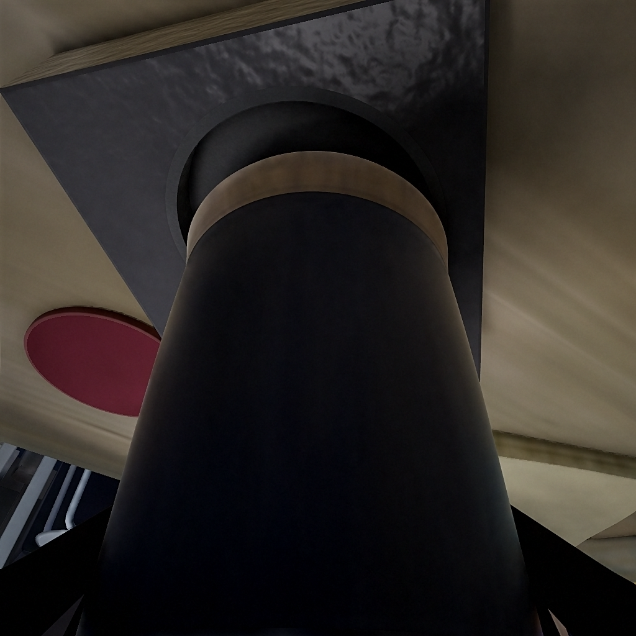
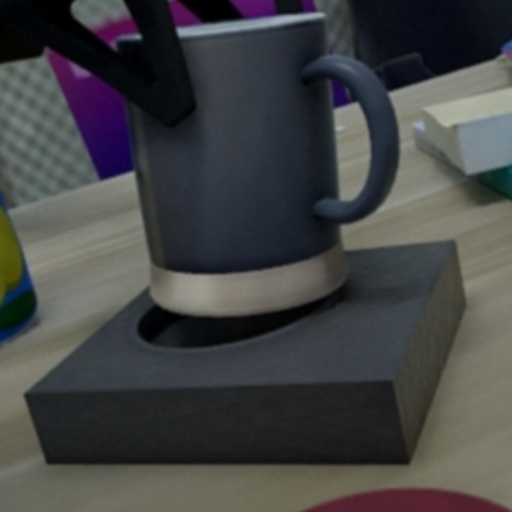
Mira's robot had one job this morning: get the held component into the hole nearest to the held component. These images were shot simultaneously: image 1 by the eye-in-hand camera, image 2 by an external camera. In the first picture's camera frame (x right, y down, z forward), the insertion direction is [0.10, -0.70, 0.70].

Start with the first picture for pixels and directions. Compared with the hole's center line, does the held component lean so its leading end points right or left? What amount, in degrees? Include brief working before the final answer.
Leading end at (317, 264)
50 mm back along its center line: (314, 399)
If it were straight, that would be at (297, 390)
The difference has a component of 18.3 px right
At about 4.0 px/mm, that's 18.3 / 4.0 = 4.6 mm
Its rear end leans asin(4.6 / 50) = 5° that way, so its leading end points left
So: left, 5°

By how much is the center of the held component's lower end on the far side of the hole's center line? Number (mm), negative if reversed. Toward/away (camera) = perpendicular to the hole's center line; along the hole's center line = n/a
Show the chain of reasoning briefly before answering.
The first picture: leading end at (317, 264), hole at (304, 235)
The second picture: leading end at (249, 285), hole at (234, 304)
Let g be the gap along the axis, d the offset away from the first picture's camera, and s the offset to the right in the first picture
s ≈ 5.9 mm
In the first picture it looks 8.1 mm out along the axis: 0.58 g + 0.81 d - 0.03 s = 8.1
In the second picture it looks 6.2 mm out along the axis: 0.94 g - 0.25 d + 0.22 s = 6.2
Solving: g = 6.7 mm, d = 5.4 mm
So: 5.4

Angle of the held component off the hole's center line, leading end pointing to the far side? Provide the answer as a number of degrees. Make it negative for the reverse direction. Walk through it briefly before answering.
If it were straight, the held component would be seen about 39° from end-on
It's seen about 43° from end-on
Its rear end leans 43 - 39 = 4° to the far side, so its leading end points to the near side
So: -4
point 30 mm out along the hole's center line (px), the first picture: (291, 297)
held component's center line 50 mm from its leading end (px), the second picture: (234, 167)
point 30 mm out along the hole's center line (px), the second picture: (217, 237)
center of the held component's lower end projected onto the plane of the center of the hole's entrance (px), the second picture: (253, 299)
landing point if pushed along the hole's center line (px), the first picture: (319, 252)

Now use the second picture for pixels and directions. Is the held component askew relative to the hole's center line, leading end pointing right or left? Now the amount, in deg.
left, 6°

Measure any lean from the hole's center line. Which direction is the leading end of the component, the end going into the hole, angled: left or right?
left
